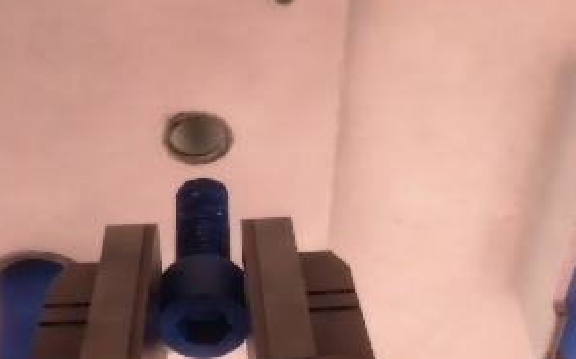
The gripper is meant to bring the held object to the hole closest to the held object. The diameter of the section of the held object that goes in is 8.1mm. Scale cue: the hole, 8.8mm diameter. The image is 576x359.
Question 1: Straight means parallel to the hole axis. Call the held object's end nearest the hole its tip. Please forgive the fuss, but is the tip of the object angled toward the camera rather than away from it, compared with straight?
No
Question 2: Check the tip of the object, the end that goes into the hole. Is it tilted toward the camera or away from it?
Away from it
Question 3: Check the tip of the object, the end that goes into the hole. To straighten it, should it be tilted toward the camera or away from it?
Toward the camera
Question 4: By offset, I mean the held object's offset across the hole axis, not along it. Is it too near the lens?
Yes
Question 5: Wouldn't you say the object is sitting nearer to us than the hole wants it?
Yes
